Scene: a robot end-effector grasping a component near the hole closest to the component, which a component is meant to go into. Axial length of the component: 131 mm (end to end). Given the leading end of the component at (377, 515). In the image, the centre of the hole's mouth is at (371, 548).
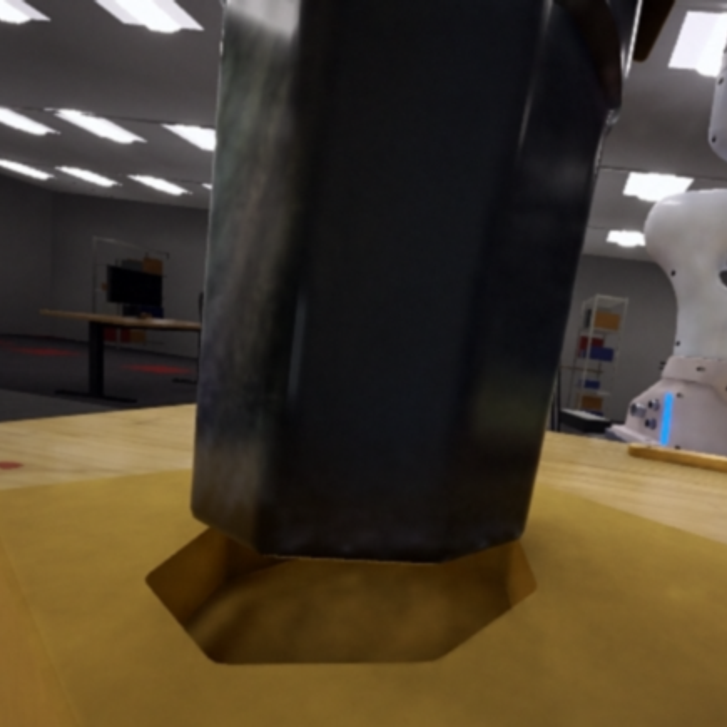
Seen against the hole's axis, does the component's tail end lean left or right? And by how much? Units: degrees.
2° right
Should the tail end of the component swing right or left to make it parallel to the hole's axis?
left
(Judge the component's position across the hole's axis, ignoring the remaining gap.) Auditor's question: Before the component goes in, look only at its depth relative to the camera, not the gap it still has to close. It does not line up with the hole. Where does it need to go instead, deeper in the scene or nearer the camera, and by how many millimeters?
Nearer the camera, 4 mm
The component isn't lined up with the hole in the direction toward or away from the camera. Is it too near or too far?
Too far
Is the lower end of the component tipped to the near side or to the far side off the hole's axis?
near side
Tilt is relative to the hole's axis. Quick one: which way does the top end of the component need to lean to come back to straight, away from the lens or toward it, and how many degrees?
Toward the lens, 8°
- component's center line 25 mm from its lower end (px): (396, 380)
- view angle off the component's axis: 76°
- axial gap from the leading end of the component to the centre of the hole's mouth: 4 mm
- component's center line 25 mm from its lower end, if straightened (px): (392, 380)
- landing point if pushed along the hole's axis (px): (375, 538)
